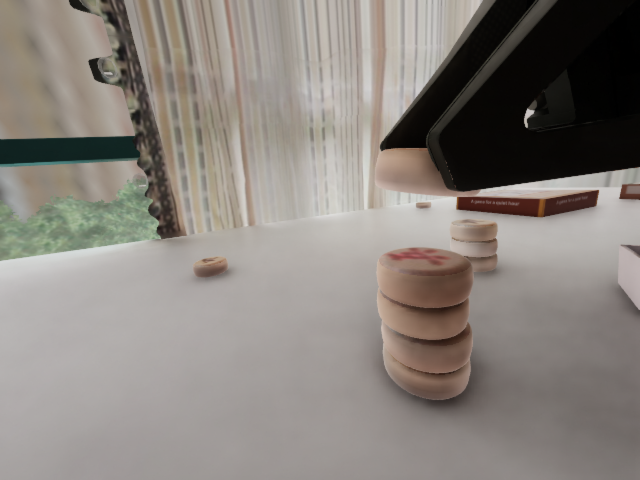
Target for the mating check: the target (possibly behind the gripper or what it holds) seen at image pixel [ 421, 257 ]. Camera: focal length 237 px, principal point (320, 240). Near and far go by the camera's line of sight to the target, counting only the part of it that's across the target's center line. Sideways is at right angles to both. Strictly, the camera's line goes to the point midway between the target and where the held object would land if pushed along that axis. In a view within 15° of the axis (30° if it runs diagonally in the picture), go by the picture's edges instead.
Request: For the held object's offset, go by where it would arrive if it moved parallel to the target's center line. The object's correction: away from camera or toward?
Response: Away from the camera.

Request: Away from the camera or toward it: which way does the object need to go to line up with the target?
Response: away

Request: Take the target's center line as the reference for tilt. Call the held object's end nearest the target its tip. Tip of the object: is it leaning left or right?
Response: Left.

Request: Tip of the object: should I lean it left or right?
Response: Right.
